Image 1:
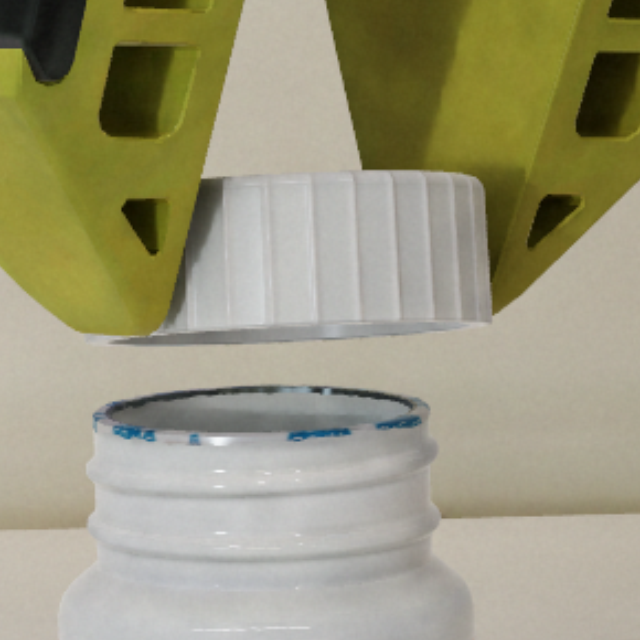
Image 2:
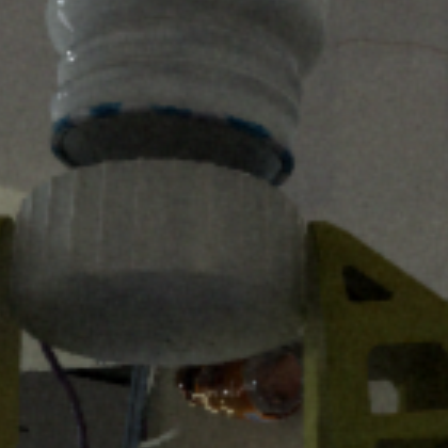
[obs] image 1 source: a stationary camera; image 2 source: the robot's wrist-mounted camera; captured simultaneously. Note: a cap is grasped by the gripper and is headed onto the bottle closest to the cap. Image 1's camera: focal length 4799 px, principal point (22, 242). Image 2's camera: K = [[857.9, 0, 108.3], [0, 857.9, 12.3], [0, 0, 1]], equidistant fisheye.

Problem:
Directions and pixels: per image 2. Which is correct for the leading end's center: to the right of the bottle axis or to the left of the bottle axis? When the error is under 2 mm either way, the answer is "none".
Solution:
none

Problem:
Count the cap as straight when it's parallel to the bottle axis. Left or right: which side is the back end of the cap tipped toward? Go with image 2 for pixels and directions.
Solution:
Right

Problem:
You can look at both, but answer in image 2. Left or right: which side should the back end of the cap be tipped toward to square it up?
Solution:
Left

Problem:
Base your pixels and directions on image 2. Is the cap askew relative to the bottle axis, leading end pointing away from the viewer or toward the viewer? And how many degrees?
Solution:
Away, 9 deg

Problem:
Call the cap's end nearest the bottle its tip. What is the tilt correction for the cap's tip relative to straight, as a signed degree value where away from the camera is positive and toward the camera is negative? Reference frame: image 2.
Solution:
-9°

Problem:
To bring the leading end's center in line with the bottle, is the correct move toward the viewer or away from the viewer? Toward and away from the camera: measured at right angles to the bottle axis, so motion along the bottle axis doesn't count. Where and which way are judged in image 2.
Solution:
Toward

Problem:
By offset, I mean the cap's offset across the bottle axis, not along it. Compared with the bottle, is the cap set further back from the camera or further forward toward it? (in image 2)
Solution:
Further back
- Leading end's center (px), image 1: (288, 334)
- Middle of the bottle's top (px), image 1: (261, 408)
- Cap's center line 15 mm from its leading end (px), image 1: (281, 189)
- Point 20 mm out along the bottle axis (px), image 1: (256, 218)
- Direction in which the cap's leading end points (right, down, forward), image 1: [0.05, 1.00, -0.06]
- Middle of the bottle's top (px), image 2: (170, 162)
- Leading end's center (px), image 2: (160, 229)
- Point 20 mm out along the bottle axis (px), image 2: (154, 297)
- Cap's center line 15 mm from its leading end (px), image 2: (156, 325)
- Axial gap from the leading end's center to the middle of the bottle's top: 8.4 mm
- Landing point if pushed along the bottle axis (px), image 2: (166, 176)
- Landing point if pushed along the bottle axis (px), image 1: (290, 414)

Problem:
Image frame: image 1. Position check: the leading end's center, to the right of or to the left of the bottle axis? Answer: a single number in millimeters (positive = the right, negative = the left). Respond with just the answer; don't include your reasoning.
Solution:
3.0

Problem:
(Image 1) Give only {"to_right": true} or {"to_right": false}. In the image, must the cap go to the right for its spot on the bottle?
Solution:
{"to_right": false}
